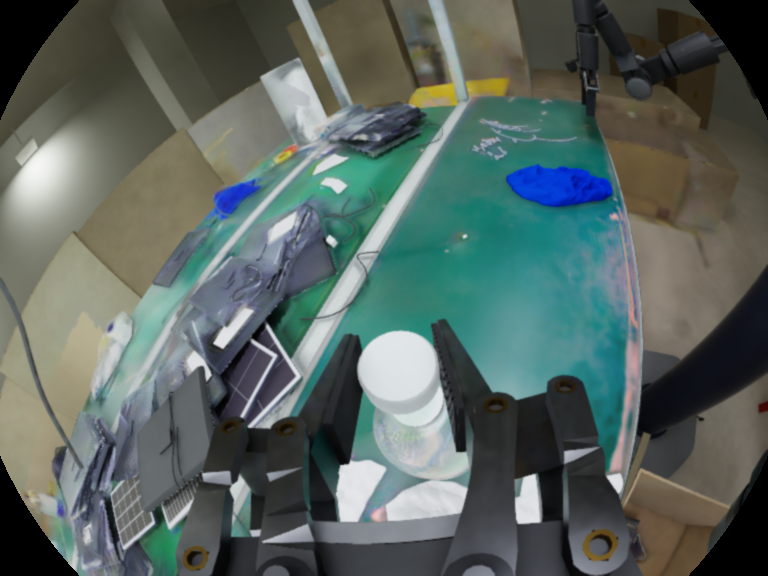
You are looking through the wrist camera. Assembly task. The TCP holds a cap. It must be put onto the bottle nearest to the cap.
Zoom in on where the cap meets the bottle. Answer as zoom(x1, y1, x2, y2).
zoom(320, 310, 470, 460)
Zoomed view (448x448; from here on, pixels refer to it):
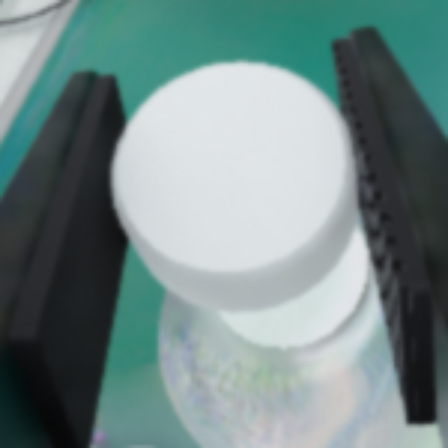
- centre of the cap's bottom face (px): [244, 205]
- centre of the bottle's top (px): [286, 269]
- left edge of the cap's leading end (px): [132, 211]
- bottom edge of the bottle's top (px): [289, 348]
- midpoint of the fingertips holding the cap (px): [232, 113]
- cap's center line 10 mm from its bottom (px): [236, 181]
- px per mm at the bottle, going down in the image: 5.1
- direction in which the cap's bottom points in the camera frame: [0.17, 0.62, 0.76]
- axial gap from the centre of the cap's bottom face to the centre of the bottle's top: 2.8 cm
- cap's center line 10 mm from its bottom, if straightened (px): [226, 183]
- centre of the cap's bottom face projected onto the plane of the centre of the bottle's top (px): [282, 254]
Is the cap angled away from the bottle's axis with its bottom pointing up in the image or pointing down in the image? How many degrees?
1° down
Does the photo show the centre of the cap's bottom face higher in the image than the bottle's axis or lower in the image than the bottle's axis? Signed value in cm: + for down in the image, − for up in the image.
-0.3
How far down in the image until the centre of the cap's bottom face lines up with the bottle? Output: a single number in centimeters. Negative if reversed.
0.3
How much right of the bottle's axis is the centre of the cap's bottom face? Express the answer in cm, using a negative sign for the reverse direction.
-0.1
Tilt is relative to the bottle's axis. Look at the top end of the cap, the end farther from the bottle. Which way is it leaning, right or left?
Right
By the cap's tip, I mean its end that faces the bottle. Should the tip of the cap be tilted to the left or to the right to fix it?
The tip should be tilted to the right.
